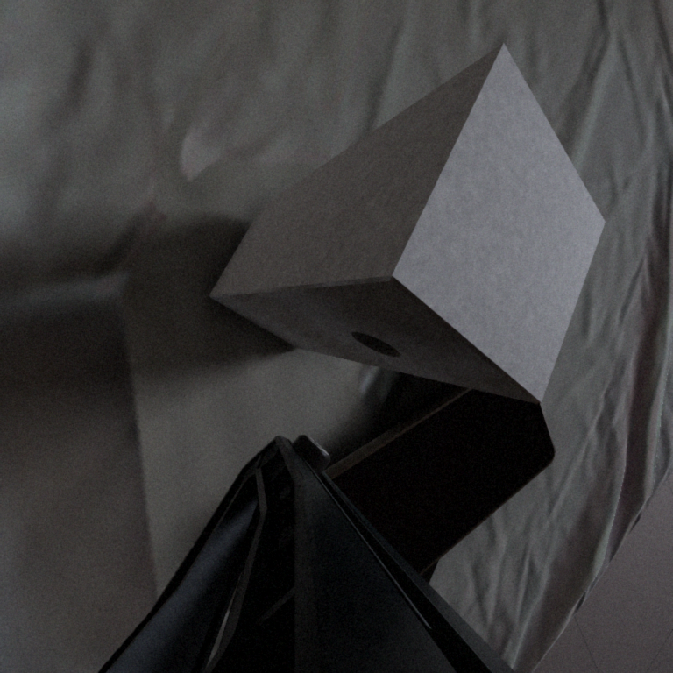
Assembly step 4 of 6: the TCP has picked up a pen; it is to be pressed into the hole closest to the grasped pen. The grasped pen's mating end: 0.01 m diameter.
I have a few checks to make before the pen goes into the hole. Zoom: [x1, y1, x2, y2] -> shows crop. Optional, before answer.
[220, 280, 460, 520]
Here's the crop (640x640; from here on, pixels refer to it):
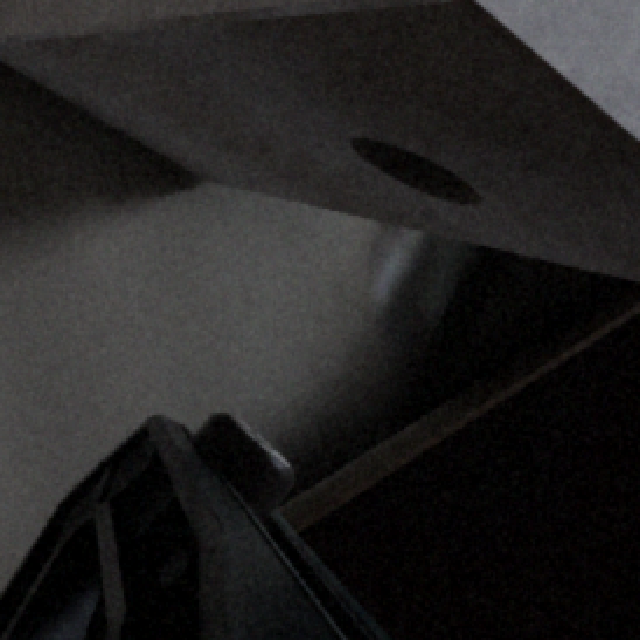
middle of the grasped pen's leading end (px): (260, 440)
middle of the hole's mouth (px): (414, 172)
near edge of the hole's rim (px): (423, 157)
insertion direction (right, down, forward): [0.44, -0.88, 0.20]
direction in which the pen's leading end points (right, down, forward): [0.64, -0.74, 0.18]
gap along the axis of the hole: 29.3 mm
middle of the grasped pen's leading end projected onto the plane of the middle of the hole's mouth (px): (394, 157)
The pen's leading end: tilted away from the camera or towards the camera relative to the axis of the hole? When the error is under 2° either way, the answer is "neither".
neither
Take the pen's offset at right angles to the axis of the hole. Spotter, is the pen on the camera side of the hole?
Yes
